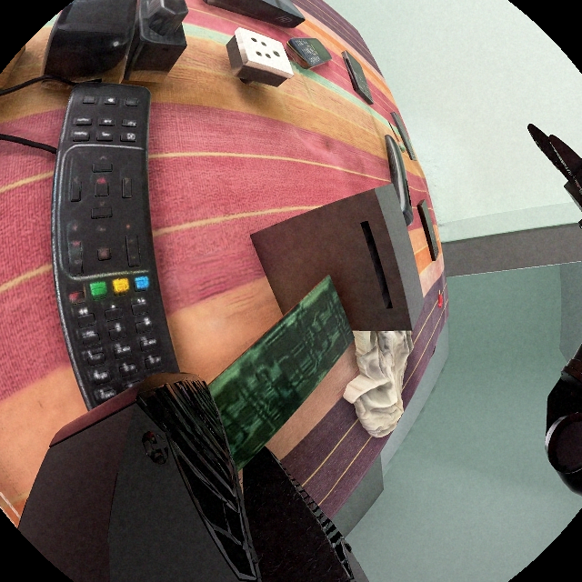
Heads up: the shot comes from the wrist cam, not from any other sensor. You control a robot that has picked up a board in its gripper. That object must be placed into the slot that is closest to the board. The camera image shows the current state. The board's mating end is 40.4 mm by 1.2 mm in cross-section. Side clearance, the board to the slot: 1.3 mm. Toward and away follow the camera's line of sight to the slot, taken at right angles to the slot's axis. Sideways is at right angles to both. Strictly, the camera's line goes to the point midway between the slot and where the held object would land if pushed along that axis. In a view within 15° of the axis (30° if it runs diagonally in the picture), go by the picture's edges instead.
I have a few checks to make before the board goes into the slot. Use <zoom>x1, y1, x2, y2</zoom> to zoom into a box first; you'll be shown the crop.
<zoom>160, 170, 480, 490</zoom>
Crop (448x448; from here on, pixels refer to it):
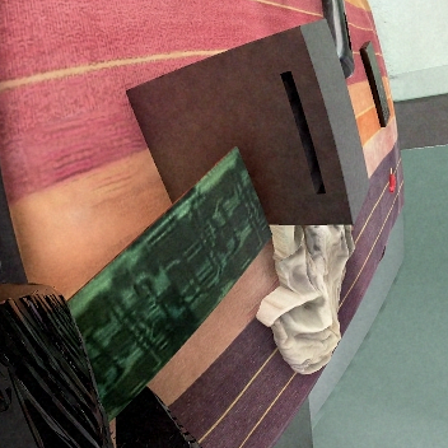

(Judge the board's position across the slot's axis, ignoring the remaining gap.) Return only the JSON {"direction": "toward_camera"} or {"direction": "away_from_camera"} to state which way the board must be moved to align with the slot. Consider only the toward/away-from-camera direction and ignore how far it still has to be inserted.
{"direction": "toward_camera"}

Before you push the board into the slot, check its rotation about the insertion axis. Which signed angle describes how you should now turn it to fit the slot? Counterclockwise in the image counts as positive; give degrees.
+2°

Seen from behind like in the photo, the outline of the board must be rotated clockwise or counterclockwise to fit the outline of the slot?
counterclockwise

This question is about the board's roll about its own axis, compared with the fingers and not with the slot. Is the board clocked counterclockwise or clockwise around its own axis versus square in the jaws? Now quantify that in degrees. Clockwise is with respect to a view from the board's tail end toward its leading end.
1 degree clockwise

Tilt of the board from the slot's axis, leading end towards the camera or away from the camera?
towards
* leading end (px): (255, 193)
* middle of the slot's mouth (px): (305, 135)
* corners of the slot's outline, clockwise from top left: (279, 73), (290, 70), (326, 193), (315, 194)
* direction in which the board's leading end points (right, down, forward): [0.63, -0.55, 0.54]
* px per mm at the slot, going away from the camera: 2.7
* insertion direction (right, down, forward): [0.61, -0.44, 0.66]
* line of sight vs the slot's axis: 30 degrees
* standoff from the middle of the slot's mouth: 5.4 mm
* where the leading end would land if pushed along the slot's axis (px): (262, 186)
